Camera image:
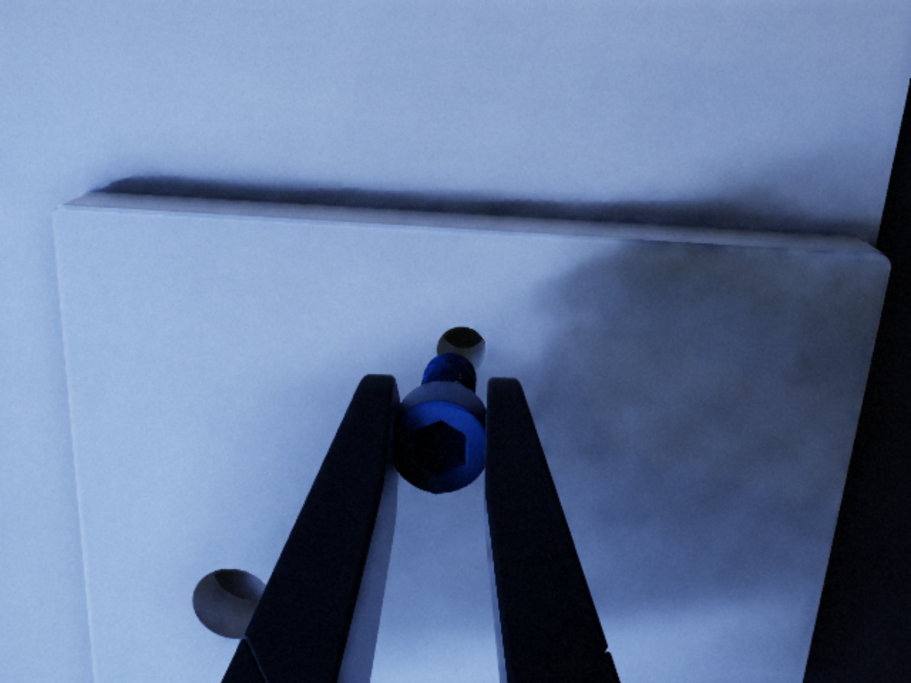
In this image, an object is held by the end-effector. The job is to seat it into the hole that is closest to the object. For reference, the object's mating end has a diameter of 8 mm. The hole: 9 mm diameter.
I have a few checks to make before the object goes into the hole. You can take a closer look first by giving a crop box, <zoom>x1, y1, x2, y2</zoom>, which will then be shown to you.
<zoom>280, 210, 570, 500</zoom>
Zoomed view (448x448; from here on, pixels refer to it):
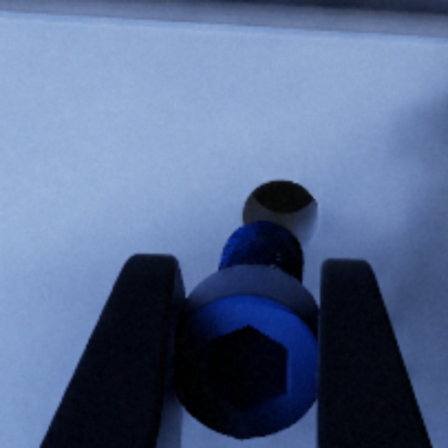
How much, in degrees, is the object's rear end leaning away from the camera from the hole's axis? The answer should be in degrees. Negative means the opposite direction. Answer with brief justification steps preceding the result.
If it were straight, the object would be seen about 21° from end-on
It's seen about 18° from end-on
Its rear end leans 21 - 18 = 3° towards the camera, so its leading end points away from the camera
Final answer: -3
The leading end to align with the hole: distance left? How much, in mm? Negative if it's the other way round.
-1.5
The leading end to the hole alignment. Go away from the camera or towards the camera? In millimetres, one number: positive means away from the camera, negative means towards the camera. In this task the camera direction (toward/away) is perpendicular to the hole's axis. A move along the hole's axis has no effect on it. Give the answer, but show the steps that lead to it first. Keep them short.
Leading end at [262, 258], hole at [281, 216]
Gap along the axis ≈ 28.3 mm
Pushed straight in, it lands at [272, 171]
Its miss has a component of 44.1 px towards the camera
Scale that way ≈ 8.0 px/mm
Offset = 44.1 / 8.0 = 5.5 mm
Final answer: 5.5
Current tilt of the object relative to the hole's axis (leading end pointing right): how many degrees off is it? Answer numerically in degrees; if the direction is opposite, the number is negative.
1
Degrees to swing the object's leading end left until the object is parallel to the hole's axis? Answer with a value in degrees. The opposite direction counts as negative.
1
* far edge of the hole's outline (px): [277, 252]
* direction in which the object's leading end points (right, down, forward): [0.04, -0.28, 0.96]
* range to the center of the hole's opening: 16.9 cm
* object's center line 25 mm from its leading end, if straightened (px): [250, 367]
